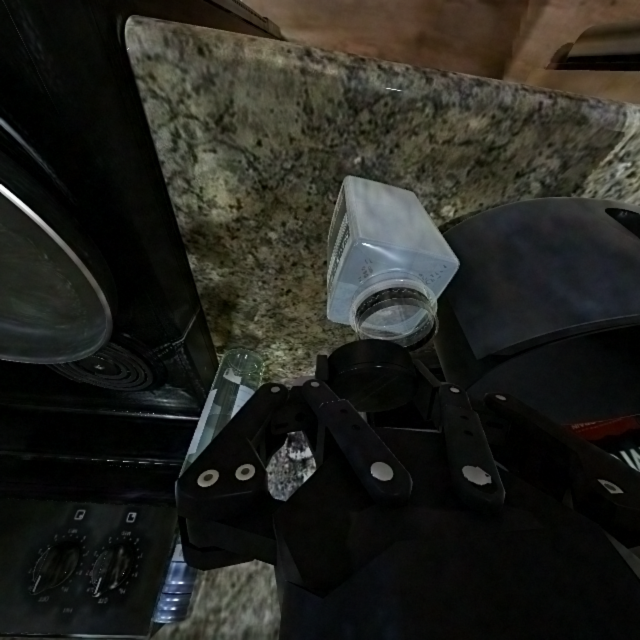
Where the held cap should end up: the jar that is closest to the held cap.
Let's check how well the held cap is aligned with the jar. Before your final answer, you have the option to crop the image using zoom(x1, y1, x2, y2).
zoom(270, 240, 520, 490)
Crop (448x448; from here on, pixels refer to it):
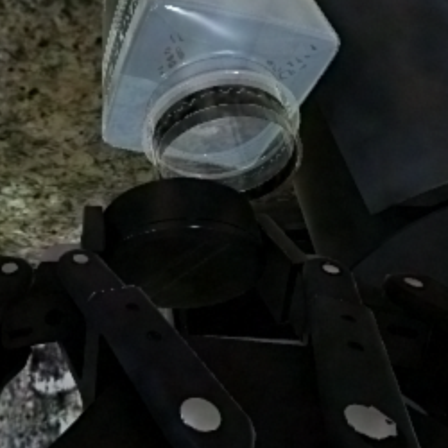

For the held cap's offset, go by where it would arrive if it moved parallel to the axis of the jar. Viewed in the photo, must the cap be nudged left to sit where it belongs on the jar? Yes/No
No

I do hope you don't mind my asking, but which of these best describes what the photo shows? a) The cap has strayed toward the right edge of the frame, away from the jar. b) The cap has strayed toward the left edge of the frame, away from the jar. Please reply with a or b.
b

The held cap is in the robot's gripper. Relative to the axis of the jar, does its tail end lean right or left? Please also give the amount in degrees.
0 degrees

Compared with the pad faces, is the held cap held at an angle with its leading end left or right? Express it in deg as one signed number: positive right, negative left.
0

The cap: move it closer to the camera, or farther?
Closer

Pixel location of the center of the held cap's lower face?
[175, 225]

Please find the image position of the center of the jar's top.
[226, 166]

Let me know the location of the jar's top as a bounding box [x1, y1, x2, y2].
[154, 112, 302, 209]

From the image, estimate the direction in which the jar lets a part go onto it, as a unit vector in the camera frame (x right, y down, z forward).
[0.03, -0.71, 0.70]

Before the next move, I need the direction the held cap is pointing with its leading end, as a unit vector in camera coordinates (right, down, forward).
[0.03, -0.71, 0.70]

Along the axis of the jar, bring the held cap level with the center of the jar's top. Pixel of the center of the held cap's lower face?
[173, 205]

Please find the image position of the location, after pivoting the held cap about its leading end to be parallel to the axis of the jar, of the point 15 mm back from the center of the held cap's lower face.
[180, 262]

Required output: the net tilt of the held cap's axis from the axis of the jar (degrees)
0 degrees
